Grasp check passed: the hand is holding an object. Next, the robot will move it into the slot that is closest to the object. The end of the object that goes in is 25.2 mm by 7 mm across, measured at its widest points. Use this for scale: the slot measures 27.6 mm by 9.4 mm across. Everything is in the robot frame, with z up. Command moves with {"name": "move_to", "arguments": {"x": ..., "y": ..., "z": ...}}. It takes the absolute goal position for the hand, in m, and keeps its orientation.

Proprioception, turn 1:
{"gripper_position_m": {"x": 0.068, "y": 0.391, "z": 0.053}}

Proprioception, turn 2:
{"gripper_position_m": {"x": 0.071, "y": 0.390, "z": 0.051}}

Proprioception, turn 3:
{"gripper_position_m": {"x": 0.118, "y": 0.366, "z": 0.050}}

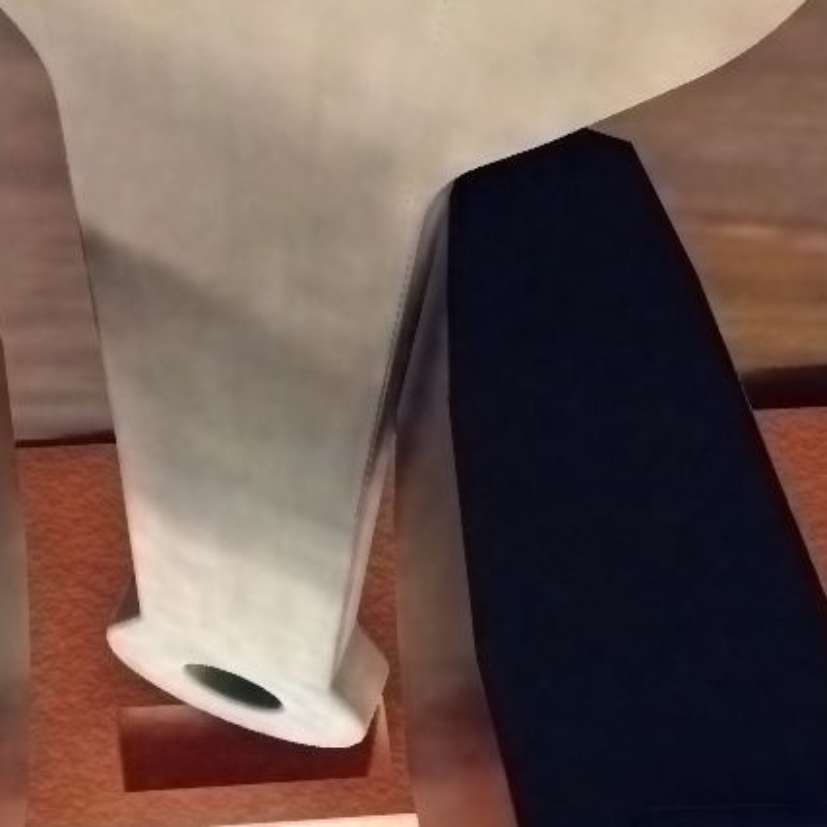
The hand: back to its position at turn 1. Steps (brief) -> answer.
Now at {"x": 0.118, "y": 0.366, "z": 0.050}
Move by {"x": -0.050, "y": 0.025, "z": 0.003}
x: 0.118 - 0.050 = 0.068
y: 0.366 + 0.025 = 0.391
z: 0.050 + 0.003 = 0.053
=> {"name": "move_to", "arguments": {"x": 0.068, "y": 0.391, "z": 0.053}}
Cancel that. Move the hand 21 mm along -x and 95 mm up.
{"name": "move_to", "arguments": {"x": 0.097, "y": 0.366, "z": 0.145}}
